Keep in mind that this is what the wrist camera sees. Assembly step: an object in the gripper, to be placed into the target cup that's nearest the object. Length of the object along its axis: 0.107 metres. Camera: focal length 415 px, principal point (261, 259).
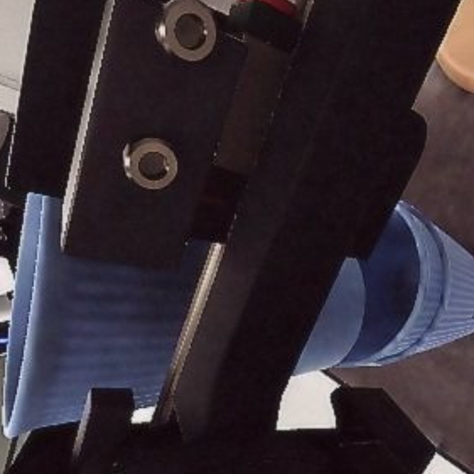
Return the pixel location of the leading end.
(316, 300)
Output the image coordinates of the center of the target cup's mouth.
(337, 274)
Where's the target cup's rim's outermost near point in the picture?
(419, 283)
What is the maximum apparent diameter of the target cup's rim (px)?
171 px
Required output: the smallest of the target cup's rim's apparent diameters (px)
142 px
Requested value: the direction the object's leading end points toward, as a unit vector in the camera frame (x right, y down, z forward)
[0.84, 0.11, 0.54]
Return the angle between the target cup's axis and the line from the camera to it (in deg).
36°
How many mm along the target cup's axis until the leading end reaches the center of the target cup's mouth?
18.0 mm
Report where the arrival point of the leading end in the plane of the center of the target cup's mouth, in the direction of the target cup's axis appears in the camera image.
(341, 303)
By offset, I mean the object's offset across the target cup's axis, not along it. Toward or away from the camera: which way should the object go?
Away from the camera
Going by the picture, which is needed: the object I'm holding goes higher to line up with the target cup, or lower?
higher
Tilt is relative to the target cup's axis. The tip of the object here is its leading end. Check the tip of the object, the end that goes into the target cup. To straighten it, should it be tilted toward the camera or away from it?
Away from it
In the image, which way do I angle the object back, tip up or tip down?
Tip down
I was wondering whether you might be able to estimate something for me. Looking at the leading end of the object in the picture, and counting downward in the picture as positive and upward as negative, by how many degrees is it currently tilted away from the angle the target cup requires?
-2°
